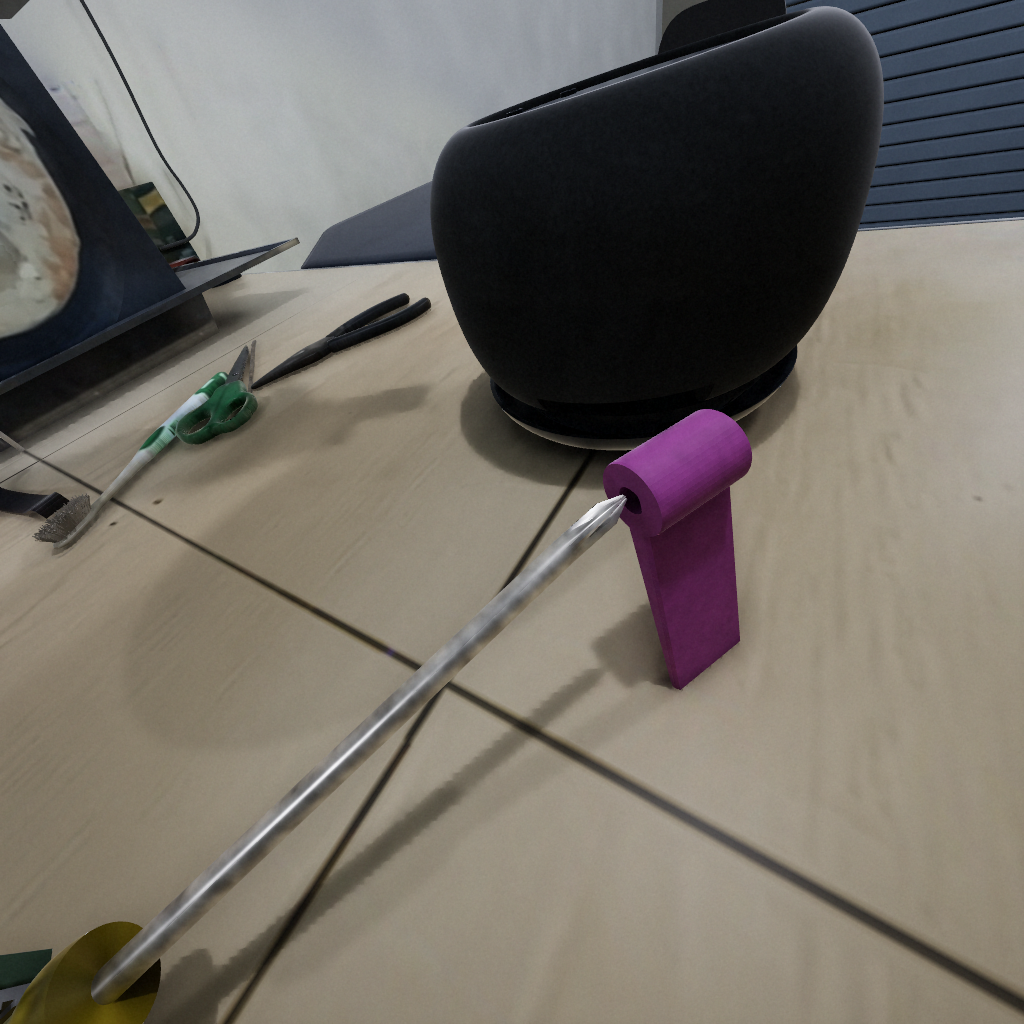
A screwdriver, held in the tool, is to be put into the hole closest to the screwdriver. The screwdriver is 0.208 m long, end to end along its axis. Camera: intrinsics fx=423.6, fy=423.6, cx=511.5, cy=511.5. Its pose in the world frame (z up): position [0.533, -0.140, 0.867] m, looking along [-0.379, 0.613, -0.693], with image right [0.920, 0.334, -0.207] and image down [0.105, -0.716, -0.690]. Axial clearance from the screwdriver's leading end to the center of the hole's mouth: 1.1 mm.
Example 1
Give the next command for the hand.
Tilt the screwdriver's back end 10° toward the top of the picture and 10° nearer to the camera, pivoting on its leading end. Shift the screwdriver 1.3 mm toward the bottom of the picture and 1.0 mm further from the camera. Then push it straight in.
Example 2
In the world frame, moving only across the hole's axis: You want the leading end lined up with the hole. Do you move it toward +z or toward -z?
-z
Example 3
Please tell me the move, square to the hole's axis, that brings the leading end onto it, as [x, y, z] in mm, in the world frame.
[0.3, -0.3, -1.6]
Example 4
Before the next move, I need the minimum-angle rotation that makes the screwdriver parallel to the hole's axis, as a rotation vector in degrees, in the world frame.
[-11, 9, -2]
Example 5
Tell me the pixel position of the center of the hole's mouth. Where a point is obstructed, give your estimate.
[630, 500]
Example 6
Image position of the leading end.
[624, 496]
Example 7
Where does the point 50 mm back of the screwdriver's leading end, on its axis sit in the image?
[436, 674]
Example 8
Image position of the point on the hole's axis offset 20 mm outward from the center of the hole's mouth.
[550, 552]
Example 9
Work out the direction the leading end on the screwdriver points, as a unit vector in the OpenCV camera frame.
[0.73, -0.67, 0.09]
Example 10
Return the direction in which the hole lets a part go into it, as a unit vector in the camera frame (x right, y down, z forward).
[0.83, -0.50, 0.25]
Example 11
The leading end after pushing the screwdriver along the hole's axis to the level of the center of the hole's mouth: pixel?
[628, 494]
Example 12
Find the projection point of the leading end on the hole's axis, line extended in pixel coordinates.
[626, 503]
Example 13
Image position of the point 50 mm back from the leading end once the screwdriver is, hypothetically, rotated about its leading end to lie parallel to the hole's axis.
[399, 640]
